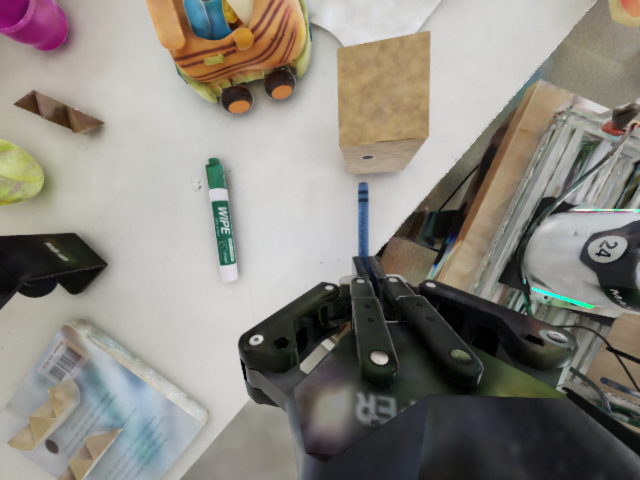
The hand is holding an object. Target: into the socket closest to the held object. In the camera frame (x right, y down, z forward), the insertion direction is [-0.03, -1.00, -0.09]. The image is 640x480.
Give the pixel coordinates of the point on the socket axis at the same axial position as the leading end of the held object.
x=367, y=182
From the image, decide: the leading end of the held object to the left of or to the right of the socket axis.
left
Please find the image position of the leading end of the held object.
x=363, y=183
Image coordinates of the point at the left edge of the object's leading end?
x=358, y=183
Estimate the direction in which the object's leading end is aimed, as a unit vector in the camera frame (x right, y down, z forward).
[-0.01, -1.00, -0.03]
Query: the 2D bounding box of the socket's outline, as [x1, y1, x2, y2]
[361, 155, 373, 159]
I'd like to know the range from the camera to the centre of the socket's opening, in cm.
17.9 cm
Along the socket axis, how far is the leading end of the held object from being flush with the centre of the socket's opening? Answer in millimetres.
18.5 mm
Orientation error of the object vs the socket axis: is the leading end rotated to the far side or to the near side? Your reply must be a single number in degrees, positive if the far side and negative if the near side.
4
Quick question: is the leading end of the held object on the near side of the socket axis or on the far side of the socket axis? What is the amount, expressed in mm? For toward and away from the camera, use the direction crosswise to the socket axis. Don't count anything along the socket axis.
Unclear from this view: probably between 7.0 mm to the near side and 5.0 mm to the far side. I'd look again from closer, or from another side.
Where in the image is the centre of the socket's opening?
x=367, y=157
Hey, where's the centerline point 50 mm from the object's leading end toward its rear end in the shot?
x=363, y=249
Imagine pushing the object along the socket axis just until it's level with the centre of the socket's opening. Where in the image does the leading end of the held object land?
x=362, y=157
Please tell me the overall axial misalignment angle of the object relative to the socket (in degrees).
4°
